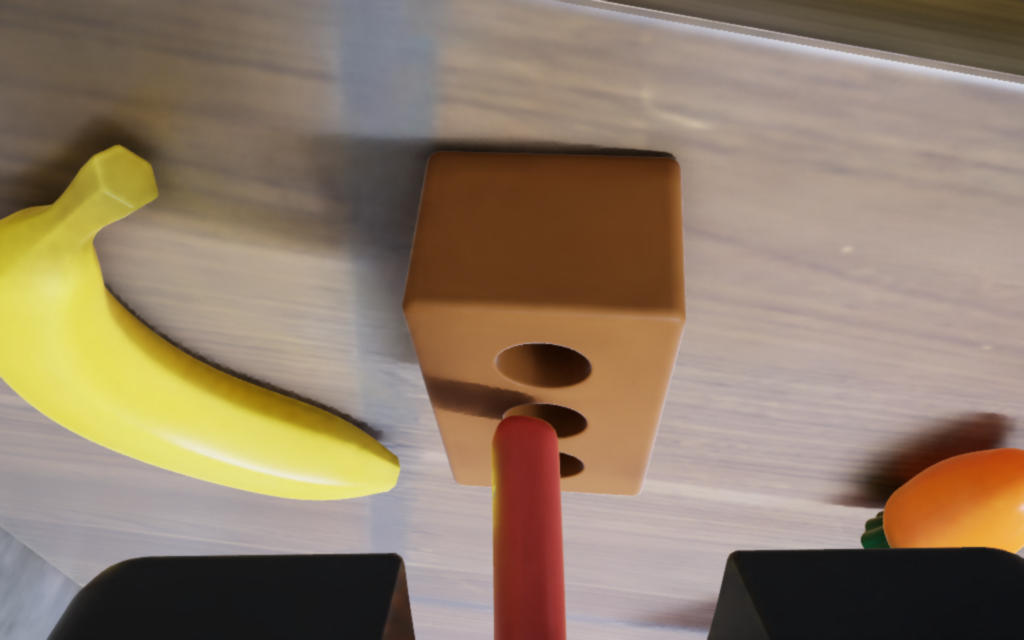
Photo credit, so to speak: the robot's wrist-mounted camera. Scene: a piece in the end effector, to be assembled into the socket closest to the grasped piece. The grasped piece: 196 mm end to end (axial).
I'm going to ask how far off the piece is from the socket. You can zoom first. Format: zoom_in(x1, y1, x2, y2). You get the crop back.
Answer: zoom_in(350, 310, 680, 640)
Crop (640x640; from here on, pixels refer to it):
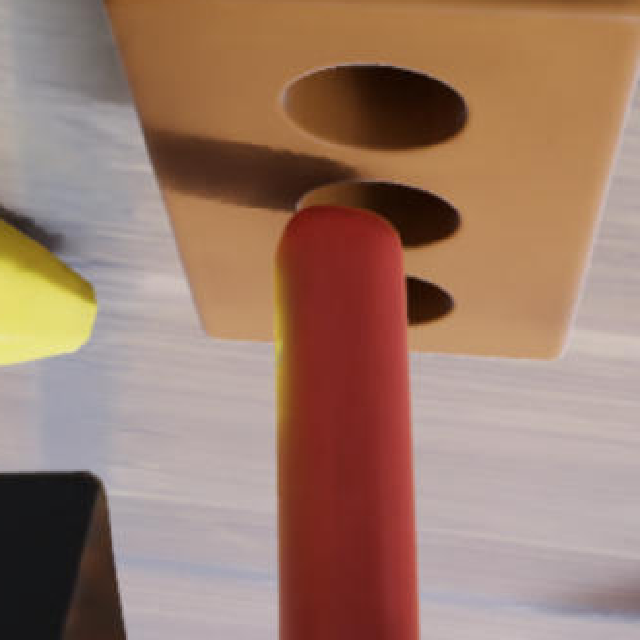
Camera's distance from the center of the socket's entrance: 19.7 cm
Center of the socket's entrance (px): (377, 217)
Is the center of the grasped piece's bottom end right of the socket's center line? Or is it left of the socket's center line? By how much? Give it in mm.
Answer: Left, 4.7 mm
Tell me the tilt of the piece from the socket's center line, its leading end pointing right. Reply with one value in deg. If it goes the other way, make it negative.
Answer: -1
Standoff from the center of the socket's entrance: 4.2 mm
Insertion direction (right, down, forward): [0.08, -0.85, 0.52]
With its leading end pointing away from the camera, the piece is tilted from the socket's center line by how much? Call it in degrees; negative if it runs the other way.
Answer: 10
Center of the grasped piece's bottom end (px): (338, 222)
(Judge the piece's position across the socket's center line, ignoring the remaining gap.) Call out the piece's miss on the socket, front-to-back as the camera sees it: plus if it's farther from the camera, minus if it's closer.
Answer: -6.9 mm
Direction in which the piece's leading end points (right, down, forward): [0.06, -0.75, 0.66]
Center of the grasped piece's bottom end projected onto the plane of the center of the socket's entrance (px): (340, 189)
